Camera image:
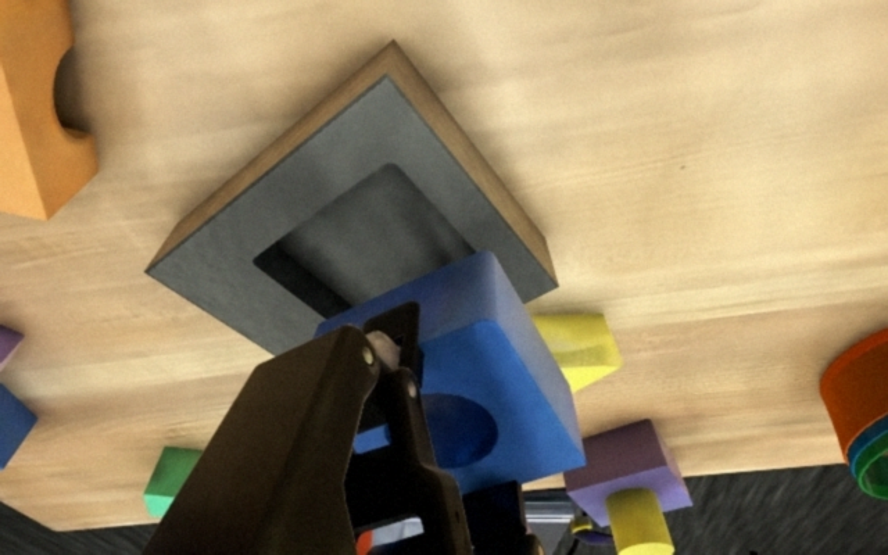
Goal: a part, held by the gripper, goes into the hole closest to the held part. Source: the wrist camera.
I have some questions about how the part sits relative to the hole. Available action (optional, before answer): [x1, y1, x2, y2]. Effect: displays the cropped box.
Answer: [150, 5, 700, 555]
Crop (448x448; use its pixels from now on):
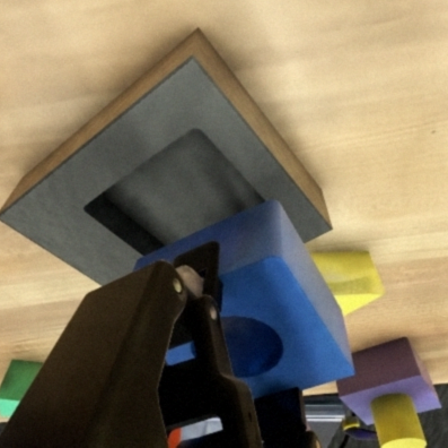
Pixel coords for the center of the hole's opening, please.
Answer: (188, 219)
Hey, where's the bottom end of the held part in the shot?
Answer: (241, 285)
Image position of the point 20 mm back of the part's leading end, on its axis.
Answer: (239, 316)
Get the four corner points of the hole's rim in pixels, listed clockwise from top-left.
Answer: (80, 208), (196, 123), (290, 229), (183, 285)
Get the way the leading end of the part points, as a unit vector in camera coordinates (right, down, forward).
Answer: [0.05, -0.55, 0.83]
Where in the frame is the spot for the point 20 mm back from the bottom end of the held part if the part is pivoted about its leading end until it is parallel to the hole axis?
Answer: (241, 320)
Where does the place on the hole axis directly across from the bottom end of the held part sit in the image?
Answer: (182, 268)
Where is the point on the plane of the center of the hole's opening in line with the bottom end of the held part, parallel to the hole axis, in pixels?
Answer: (239, 236)
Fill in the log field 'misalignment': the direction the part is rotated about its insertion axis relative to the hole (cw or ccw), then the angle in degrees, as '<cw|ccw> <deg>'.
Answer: cw 7
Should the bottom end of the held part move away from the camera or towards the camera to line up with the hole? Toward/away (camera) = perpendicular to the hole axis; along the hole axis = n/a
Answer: Towards
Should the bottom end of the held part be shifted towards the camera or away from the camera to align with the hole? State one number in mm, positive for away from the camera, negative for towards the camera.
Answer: -11.2
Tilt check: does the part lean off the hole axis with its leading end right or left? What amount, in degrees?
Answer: 4° right
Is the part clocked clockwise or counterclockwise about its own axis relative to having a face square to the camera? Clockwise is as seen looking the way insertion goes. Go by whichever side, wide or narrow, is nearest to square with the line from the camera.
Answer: Counterclockwise
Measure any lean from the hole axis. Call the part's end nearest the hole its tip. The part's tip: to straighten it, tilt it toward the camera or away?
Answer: Toward, by 8°.
